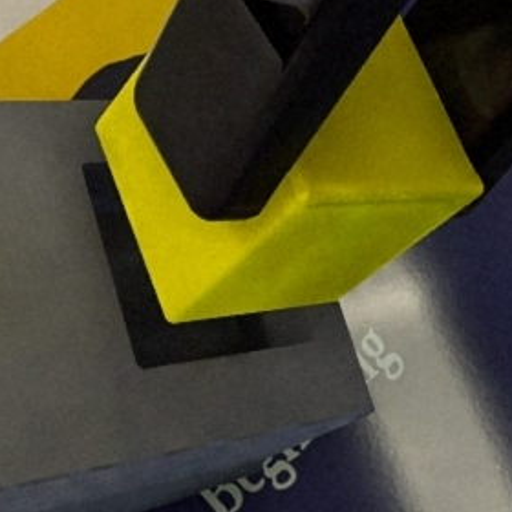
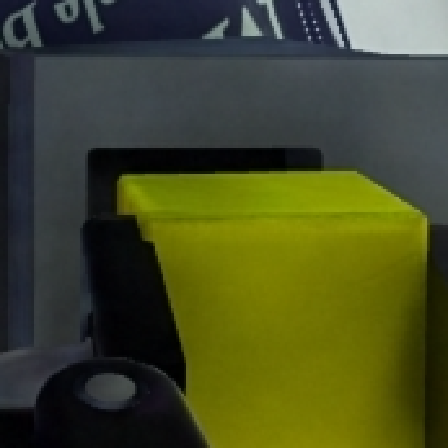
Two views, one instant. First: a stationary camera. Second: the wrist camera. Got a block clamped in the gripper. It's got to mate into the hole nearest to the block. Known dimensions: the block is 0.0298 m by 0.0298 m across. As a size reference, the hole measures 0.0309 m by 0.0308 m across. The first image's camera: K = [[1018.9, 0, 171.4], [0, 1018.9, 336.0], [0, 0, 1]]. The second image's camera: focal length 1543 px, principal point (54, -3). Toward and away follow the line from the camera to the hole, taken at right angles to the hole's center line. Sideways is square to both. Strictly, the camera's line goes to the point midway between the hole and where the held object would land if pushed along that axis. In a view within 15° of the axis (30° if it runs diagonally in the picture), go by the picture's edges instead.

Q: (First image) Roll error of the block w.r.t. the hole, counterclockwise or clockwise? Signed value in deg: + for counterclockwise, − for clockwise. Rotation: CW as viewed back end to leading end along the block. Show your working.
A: Across its leading end, its midline runs from (181, 126) to (256, 314)
Matched to the hole, that would run from (182, 126) to (254, 314)
So it's rolled about 1° counterclockwise
=> 1

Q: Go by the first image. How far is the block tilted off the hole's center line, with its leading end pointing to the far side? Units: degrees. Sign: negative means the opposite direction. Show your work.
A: If it were straight, the block would be seen about 41° from end-on
It's seen about 46° from end-on
Its back end leans 46 - 41 = 5° to the far side, so its leading end points to the near side
=> -5

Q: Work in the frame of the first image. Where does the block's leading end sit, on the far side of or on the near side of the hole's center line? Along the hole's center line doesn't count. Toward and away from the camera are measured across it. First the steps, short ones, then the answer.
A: The first image: leading end at (217, 217), hole at (202, 254)
The second image: leading end at (238, 292), hole at (206, 268)
Let g be the gap along the axis, d the offset away from the first image's camera, and s the offset downward in the first image
s ≈ -2.6 mm
In the first image it looks 4.9 mm out along the axis: 0.62 g + 0.78 d + 0.01 s = 4.9
In the second image it looks 0.6 mm across the axis (down is positive): 0.85 d - 0.53 s = 0.6
Solving: g = 9.1 mm, d = -0.9 mm
=> near side

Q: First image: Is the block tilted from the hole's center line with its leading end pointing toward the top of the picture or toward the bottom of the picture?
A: down
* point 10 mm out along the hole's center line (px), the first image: (237, 225)
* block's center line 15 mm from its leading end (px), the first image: (279, 156)
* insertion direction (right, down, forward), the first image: [-0.46, 0.33, 0.82]
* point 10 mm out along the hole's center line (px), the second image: (223, 278)
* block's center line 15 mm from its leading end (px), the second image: (261, 323)
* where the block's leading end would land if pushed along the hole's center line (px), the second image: (221, 282)
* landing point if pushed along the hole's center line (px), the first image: (186, 244)
